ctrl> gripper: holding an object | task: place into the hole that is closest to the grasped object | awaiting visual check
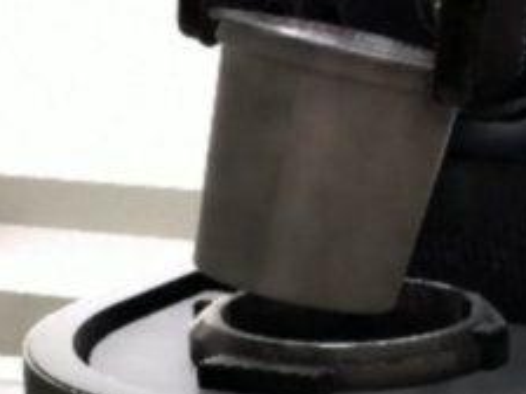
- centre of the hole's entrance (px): [346, 309]
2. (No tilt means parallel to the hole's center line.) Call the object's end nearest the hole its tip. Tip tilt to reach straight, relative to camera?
3° away from the camera.
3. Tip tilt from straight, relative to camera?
3° toward the camera.
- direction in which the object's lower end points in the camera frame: [-0.22, 0.95, 0.24]
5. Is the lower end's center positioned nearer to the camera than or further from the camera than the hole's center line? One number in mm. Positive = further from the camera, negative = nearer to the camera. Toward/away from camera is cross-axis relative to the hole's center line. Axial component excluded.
-4.3
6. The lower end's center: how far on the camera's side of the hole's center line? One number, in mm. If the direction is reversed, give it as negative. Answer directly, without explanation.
4.3
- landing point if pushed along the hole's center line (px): [294, 316]
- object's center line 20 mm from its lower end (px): [317, 177]
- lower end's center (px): [293, 285]
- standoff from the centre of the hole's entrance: 5.7 mm
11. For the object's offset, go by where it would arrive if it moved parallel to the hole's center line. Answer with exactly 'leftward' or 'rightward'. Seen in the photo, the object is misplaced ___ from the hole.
leftward
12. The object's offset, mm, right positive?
-9.5 mm
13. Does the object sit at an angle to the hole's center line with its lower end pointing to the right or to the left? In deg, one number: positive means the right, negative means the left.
-14
